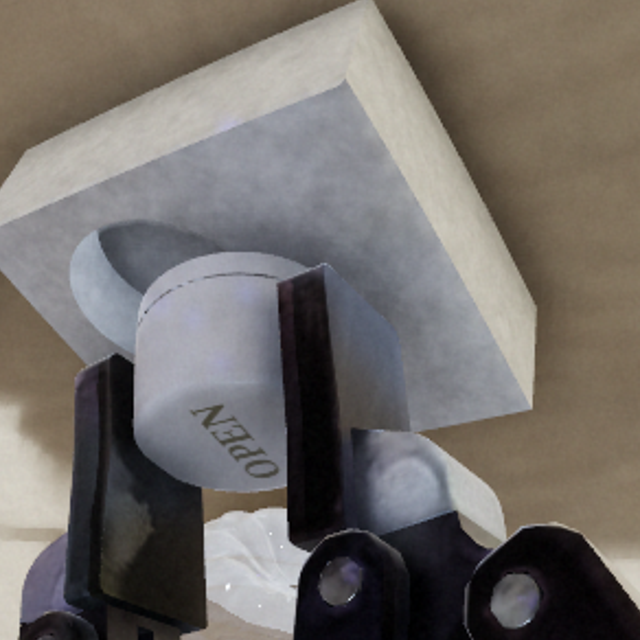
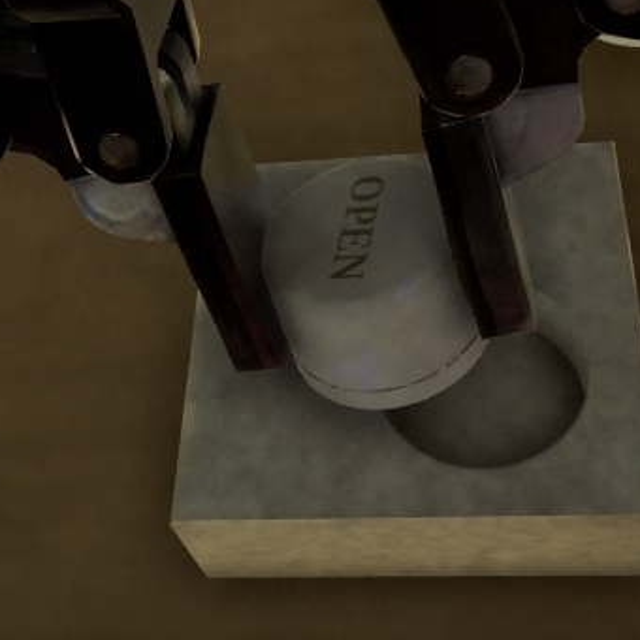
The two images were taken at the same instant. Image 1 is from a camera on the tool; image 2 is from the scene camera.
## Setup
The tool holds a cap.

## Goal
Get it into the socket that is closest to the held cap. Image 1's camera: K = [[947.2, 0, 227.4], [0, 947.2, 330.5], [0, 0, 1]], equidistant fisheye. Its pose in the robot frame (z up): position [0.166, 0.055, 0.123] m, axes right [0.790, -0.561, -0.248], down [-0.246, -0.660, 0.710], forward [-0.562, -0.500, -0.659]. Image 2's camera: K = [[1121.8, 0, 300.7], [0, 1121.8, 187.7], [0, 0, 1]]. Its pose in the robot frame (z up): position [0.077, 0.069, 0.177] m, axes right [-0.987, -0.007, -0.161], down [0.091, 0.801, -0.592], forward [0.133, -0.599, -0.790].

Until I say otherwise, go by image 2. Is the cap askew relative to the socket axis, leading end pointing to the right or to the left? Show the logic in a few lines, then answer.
Leading end at (392, 325)
20 mm back along its center line: (359, 233)
If it were straight, that would be at (378, 252)
The difference has a component of 17.3 px to the left
At about 7.21 px/mm, that's 17.3 / 7.21 = 2.4 mm
Its back end leans asin(2.4 / 20) = 7° that way, so its leading end points to the right
So: right

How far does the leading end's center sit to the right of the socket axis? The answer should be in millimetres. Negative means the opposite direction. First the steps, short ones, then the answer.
Leading end at (392, 325), socket at (479, 367)
Gap along the axis ≈ 4.0 mm
Pushed straight in, it lands at (395, 338)
Its miss has a component of 79.8 px to the left
Scale that way ≈ 6.61 px/mm
Offset = 79.8 / 6.61 = 12.1 mm
So: -12.1

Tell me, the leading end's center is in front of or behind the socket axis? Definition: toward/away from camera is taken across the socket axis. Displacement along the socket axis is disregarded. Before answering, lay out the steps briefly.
Image 2: leading end at (392, 325), socket at (479, 367)
Image 1: leading end at (241, 322), socket at (163, 298)
Let g be the gap along the axis, d the offset away from image 2's camera, and s the offset to the right in image 2
s ≈ -12.1 mm
In image 2 it looks 7.0 mm out along the axis: 0.46 g + 0.89 d + 0.07 s = 7.0
In image 1 it looks -1.3 mm out along the axis: 0.75 g + 0.36 d + 0.56 s = -1.3
Solving: g = 4.1 mm, d = 6.7 mm
So: behind

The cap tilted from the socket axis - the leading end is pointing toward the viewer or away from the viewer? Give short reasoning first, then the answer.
If it were straight, the cap would be seen about 30° from end-on
It's seen about 43° from end-on
Its back end leans 43 - 30 = 13° away from the viewer, so its leading end points toward the viewer
So: toward
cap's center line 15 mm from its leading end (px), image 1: (239, 405)
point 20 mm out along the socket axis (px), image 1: (122, 394)
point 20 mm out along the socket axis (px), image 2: (474, 298)
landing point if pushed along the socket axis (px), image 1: (247, 303)

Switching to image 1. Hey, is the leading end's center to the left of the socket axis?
no

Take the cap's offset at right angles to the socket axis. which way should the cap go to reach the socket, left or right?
left

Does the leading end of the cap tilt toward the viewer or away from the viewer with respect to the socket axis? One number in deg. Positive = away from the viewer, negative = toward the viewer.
-1
